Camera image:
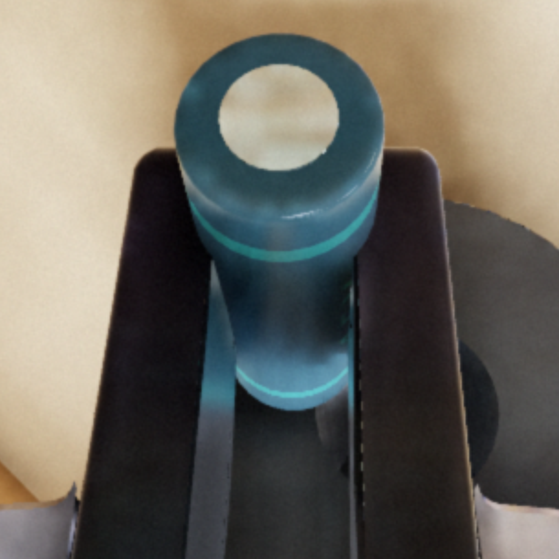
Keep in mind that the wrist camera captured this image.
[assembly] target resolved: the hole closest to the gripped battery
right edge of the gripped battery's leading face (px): (359, 340)
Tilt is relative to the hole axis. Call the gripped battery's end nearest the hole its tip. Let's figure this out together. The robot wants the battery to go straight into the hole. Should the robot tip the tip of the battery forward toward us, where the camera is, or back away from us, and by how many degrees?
Forward toward us, 8 degrees.
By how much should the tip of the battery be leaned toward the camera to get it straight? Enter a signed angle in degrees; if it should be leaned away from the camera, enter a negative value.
8°
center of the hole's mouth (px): (406, 407)
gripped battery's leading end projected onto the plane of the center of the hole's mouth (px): (295, 352)
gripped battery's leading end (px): (294, 346)
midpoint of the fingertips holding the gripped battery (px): (289, 212)
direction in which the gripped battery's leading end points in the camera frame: [0.01, 0.54, 0.84]
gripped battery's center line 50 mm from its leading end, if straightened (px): (235, 30)
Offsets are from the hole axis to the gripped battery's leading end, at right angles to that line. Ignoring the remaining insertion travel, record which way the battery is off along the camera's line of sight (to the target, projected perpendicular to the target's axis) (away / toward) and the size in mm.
Away, 6.9 mm
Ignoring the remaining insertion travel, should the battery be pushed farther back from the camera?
No.
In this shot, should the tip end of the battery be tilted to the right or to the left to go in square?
It should be tilted to the right.
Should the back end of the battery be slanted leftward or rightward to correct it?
It should be slanted leftward.
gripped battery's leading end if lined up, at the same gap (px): (406, 401)
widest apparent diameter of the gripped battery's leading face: 131 px
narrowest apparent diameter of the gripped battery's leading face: 128 px
